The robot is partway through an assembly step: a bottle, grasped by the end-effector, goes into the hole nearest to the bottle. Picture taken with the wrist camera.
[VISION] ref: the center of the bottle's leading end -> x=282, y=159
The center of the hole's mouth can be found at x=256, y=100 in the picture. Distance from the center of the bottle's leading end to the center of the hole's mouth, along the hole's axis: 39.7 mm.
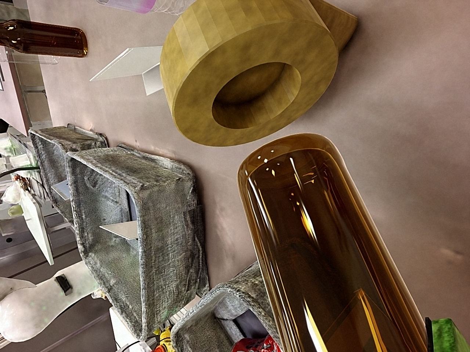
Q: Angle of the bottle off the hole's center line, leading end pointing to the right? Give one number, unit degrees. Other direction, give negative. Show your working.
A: Leading end at x=282, y=159
50 mm back along its center line: x=317, y=254
If it were straight, that would be at x=324, y=252
The difference has a component of 6.5 px to the left
At about 2.25 px/mm, that's 6.5 / 2.25 = 2.9 mm
Its tail end leans asin(2.9 / 50) = 3° that way, so its leading end points to the right
Answer: 3
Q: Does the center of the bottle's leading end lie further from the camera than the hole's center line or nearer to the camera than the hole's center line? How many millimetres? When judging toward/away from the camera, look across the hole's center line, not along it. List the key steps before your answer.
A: Leading end at x=282, y=159, hole at x=256, y=100
Gap along the axis ≈ 39.7 mm
Pushed straight in, it lands at x=255, y=101
Its miss has a component of 0.3 px further from the camera
Scale that way ≈ 0.98 px/mm
Offset = 0.3 / 0.98 = 0.3 mm
Answer: 0.3 mm further
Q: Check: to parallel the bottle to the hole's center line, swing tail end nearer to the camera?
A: no
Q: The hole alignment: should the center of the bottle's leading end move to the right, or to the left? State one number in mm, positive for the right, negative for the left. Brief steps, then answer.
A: Leading end at x=282, y=159, hole at x=256, y=100
Gap along the axis ≈ 39.7 mm
Pushed straight in, it lands at x=255, y=101
Its miss has a component of 1.3 px to the left
Scale that way ≈ 1.75 px/mm
Offset = 1.3 / 1.75 = 0.7 mm
Answer: 0.7
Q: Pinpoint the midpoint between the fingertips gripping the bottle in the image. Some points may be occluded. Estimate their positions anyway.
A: x=375, y=344
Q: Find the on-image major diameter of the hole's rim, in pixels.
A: 97
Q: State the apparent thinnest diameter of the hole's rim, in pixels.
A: 55
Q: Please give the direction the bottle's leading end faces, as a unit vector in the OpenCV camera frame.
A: [-0.24, -0.87, 0.43]
